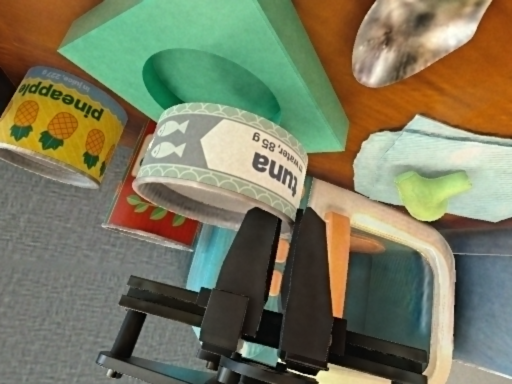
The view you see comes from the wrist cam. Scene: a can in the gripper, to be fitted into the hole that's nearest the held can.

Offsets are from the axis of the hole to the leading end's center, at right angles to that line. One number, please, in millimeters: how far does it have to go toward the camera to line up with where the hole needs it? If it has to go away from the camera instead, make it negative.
-8.9 mm
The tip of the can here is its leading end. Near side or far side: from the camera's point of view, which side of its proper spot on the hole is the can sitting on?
Near side
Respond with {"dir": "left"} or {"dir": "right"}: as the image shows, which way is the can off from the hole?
{"dir": "right"}
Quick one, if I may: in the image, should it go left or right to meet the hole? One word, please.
left
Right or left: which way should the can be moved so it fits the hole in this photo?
left
